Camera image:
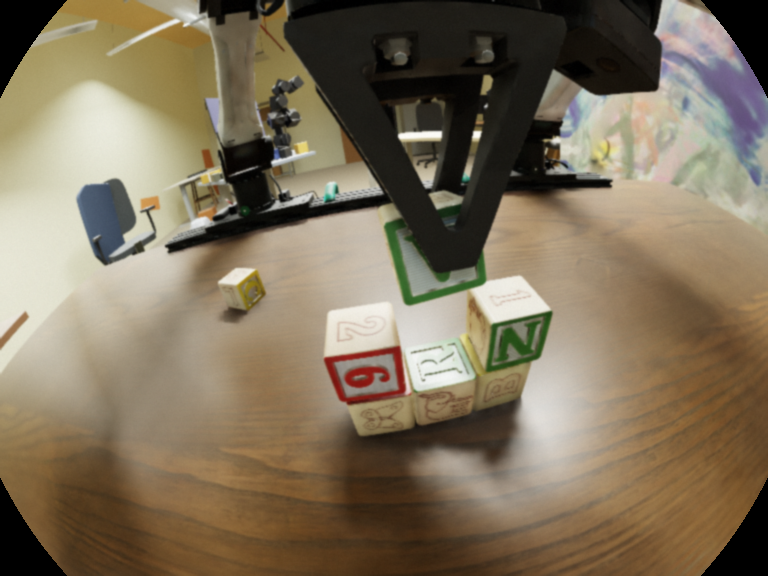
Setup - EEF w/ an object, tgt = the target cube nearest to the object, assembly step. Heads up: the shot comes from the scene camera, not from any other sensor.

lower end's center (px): (436, 279)
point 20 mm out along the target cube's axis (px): (437, 331)
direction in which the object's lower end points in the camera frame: [0.25, 0.87, 0.42]

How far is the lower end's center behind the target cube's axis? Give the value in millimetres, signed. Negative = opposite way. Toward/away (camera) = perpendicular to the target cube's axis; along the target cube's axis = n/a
-0.4
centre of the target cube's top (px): (438, 362)
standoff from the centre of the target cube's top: 46.7 mm
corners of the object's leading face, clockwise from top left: (394, 274), (460, 256), (487, 284), (405, 308)

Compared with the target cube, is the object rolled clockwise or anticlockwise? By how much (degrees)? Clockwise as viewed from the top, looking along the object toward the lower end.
clockwise, 1 deg

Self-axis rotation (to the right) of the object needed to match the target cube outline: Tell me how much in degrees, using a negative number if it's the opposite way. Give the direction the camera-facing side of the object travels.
1

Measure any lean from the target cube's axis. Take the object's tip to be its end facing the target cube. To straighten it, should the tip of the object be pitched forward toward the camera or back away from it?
The tip should be pitched back away from the camera.

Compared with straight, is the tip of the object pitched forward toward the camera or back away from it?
The tip is pitched forward toward the camera.
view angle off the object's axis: 64 deg
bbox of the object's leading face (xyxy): [394, 256, 487, 308]
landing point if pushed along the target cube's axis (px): (438, 362)

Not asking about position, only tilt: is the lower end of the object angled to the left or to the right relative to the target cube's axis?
right

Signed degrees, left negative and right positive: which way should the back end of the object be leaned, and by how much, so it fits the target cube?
+8°
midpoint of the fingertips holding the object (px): (440, 251)
